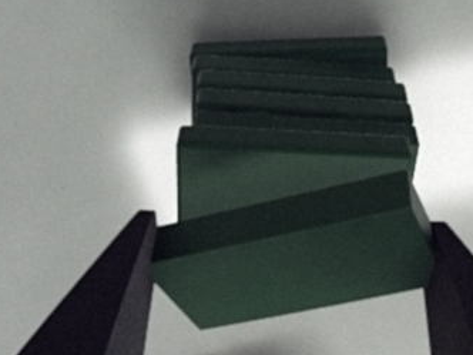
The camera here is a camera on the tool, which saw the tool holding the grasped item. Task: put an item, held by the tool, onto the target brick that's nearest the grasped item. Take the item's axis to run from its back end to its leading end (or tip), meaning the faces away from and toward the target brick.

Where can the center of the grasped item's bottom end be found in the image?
(294, 238)
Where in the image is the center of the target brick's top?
(291, 198)
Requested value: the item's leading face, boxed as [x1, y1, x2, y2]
[141, 167, 442, 296]
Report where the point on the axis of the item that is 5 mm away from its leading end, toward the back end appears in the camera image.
(293, 265)
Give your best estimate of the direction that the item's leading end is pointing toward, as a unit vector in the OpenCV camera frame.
[-0.03, -0.78, 0.63]
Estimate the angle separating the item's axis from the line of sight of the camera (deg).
55°
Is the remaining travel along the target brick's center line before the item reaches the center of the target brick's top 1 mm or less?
No
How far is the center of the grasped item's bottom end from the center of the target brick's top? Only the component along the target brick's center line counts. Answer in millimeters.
23.0 mm
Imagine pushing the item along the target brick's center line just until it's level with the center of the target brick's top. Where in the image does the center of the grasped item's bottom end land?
(293, 156)
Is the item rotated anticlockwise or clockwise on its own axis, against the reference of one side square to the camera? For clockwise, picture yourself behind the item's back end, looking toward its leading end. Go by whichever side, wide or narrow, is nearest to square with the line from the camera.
Anticlockwise
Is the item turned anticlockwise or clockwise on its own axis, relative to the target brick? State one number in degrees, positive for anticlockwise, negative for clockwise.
25
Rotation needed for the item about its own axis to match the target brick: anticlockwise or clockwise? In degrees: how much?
Clockwise, 25°
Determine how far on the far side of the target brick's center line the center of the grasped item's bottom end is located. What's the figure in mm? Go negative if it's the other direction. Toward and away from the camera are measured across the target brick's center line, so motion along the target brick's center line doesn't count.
-9.2
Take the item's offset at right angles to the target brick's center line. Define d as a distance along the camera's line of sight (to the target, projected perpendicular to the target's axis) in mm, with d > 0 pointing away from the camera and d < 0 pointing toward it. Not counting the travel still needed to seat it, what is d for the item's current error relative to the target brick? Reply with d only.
-9.2
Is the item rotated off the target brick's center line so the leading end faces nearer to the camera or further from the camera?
Nearer
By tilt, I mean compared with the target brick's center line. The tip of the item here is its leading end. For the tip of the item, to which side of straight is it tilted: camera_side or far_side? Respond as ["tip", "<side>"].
["tip", "camera_side"]
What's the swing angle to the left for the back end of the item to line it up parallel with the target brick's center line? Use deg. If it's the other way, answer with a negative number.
-1
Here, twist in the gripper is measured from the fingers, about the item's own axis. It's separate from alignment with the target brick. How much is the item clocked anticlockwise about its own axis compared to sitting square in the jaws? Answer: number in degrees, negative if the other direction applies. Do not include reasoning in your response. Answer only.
24
